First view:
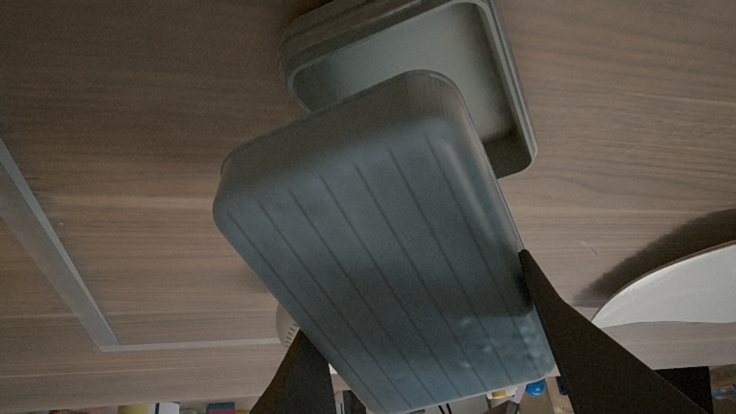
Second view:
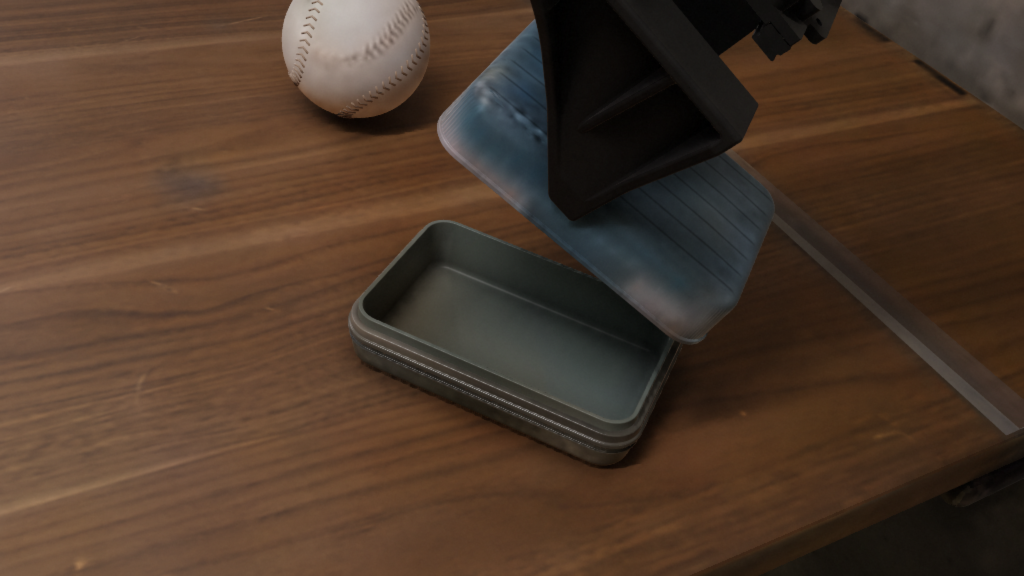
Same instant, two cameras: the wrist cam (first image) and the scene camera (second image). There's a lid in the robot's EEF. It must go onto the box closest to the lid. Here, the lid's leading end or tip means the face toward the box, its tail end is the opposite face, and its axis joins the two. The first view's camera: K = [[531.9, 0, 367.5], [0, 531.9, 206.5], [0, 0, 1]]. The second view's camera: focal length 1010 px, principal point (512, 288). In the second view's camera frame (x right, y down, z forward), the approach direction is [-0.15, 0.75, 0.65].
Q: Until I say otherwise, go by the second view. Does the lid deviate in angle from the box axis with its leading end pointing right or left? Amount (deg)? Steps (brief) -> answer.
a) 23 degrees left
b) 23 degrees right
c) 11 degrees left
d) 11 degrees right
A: Leading end at (600, 188)
10 mm back along its center line: (616, 171)
If it were straight, that would be at (606, 165)
The difference has a component of 11.0 px right
At about 2.81 px/mm, that's 11.0 / 2.81 = 3.9 mm
Its tail end leans asin(3.9 / 10) = 23° that way, so its leading end points left
So: a

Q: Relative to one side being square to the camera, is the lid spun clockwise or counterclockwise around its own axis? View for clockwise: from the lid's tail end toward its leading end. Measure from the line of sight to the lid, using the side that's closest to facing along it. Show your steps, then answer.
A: Across its leading end, its midline runs from (474, 81) to (724, 291)
Square to the camera, that would run from (482, 74) to (718, 301)
So it's rolled about 6° counterclockwise
So: counterclockwise

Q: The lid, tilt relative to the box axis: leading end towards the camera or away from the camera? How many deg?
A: away, 8 degrees

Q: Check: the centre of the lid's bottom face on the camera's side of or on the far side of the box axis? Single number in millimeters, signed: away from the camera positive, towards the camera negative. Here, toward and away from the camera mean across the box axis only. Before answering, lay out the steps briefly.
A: The second view: leading end at (600, 188), box at (523, 311)
The first view: leading end at (400, 252), box at (428, 129)
Let g be the gap along the axis, d the offset away from the second view's camera, and s the offset to the right in the second view
s ≈ 17.6 mm
In the second view it looks 49.9 mm out along the axis: 0.75 g + 0.66 d - 0.02 s = 49.9
In the first view it looks -17.9 mm across the axis (right is positive): -0.91 d - 0.42 s = -17.9
Solving: g = 56.8 mm, d = 11.5 mm
So: 11.5

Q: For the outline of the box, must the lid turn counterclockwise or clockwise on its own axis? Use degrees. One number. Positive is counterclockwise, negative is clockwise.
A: -1

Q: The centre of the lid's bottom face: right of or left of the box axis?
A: right

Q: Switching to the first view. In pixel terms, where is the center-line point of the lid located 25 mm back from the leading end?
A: (402, 307)

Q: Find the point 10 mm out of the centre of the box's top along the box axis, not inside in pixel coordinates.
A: (432, 149)

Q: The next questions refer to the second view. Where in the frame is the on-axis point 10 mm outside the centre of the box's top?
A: (527, 292)

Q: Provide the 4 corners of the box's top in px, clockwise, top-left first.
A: (436, 212), (687, 313), (630, 432), (346, 310)

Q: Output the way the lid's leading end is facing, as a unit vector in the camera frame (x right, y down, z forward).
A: [-0.49, 0.51, 0.71]

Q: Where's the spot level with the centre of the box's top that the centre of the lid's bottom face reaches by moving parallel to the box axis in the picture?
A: (571, 303)

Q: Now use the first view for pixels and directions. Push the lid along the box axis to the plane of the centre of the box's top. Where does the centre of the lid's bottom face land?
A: (380, 123)
